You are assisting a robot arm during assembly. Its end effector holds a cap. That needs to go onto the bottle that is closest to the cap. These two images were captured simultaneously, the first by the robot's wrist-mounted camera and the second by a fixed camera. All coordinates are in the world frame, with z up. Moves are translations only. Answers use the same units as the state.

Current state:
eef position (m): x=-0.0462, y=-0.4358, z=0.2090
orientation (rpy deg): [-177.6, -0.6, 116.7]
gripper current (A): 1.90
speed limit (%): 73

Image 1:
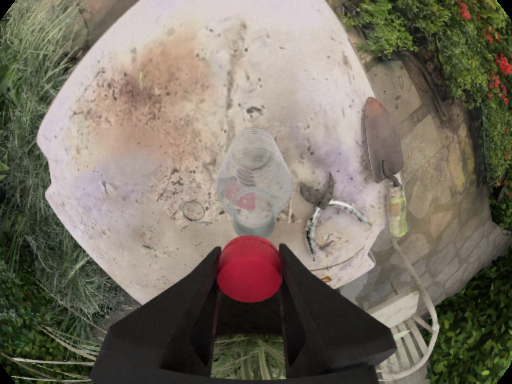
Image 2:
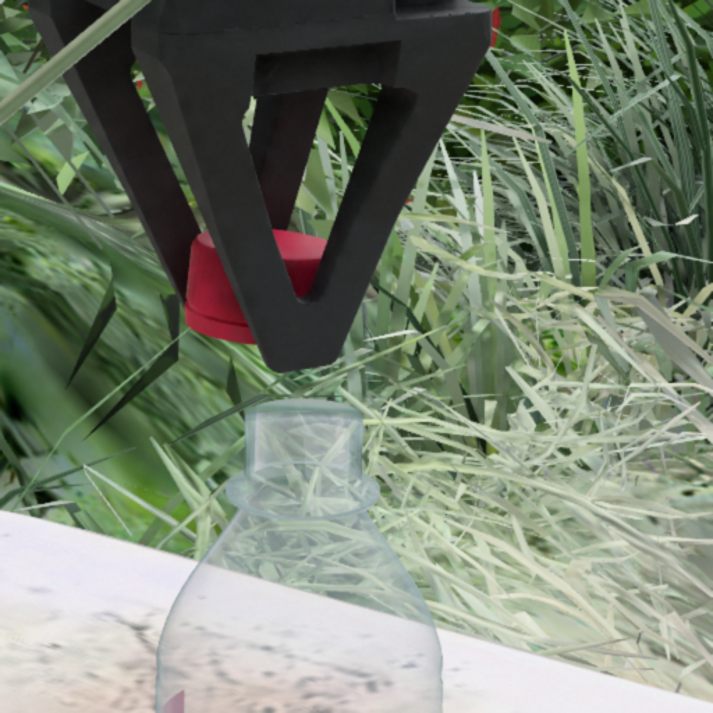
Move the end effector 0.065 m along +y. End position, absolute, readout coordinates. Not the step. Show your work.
Now at x=-0.0462, y=-0.4358, z=0.2090
Move by x=0.0000, y=0.0650, z=0.0000
x: -0.0462 + 0.0000 = -0.0462
y: -0.4358 + 0.0650 = -0.3708
z: 0.2090 + 0.0000 = 0.2090
Answer: x=-0.0462, y=-0.3708, z=0.2090
